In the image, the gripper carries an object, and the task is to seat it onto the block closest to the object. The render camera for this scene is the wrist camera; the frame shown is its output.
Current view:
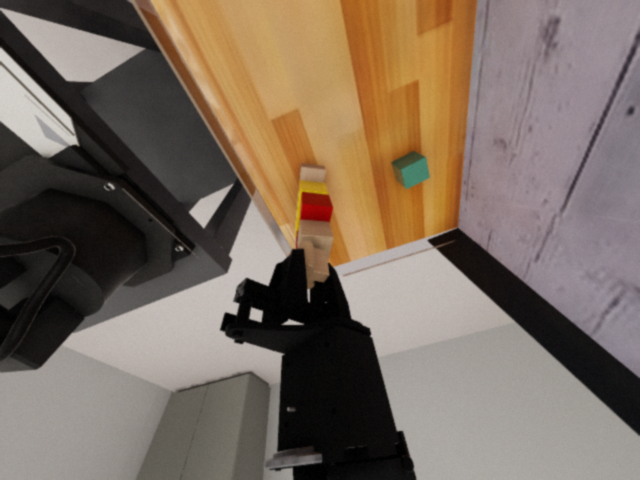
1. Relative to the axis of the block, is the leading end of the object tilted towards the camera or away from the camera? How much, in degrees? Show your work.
If it were straight, the object would be seen about 40° from end-on
It's seen about 48° from end-on
Its rear end leans 48 - 40 = 8° away from the camera, so its leading end points towards the camera
Answer: 8 degrees towards

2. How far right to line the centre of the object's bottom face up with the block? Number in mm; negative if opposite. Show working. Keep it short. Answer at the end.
Leading end at [306, 253], block at [315, 249]
Gap along the axis ≈ 7.9 mm
Pushed straight on, it lands at [306, 248]
Its miss has a component of 8.9 px left
Scale that way ≈ 1.11 px/mm
Offset = 8.9 / 1.11 = 8.0 mm
Answer: 8.0

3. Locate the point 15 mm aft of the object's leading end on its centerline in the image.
[307, 267]

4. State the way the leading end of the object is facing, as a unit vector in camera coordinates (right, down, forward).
[-0.07, -0.69, 0.72]

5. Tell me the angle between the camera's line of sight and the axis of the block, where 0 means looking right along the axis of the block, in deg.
39

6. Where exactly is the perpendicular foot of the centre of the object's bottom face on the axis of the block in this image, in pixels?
[316, 255]

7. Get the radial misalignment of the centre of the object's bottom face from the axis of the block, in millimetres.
8.5
